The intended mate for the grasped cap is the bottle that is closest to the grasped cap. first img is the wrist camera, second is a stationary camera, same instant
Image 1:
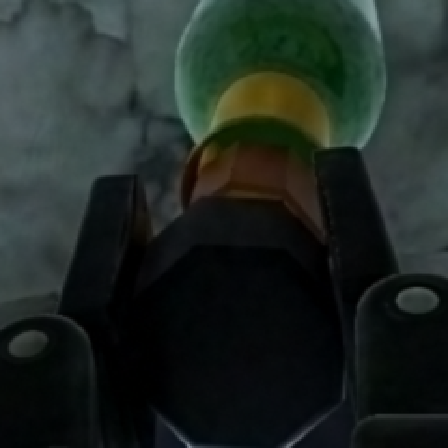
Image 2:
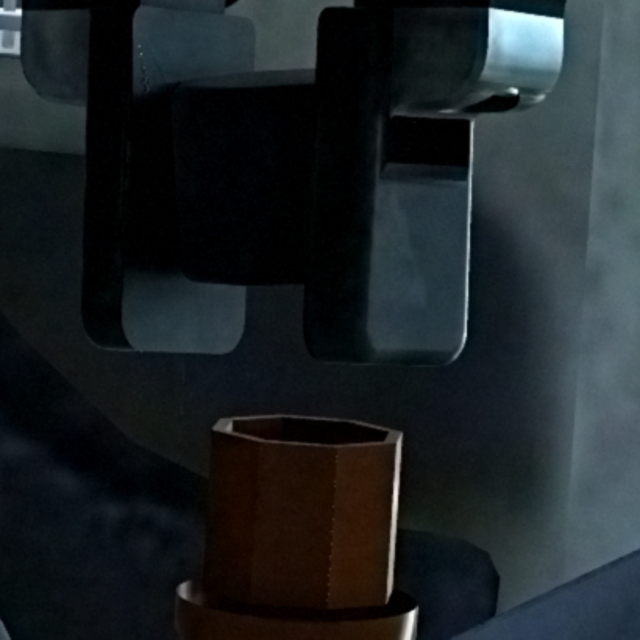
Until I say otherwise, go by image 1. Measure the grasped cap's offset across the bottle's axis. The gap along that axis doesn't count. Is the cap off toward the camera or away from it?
toward
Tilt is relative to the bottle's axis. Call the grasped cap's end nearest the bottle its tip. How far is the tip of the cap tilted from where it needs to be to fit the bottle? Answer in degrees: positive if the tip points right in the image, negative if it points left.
-4°
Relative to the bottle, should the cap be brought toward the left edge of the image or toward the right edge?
It should be brought toward the right edge.
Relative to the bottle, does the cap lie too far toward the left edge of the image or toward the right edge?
It lies too far toward the left edge.
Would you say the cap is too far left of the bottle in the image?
Yes
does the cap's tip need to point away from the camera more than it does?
no
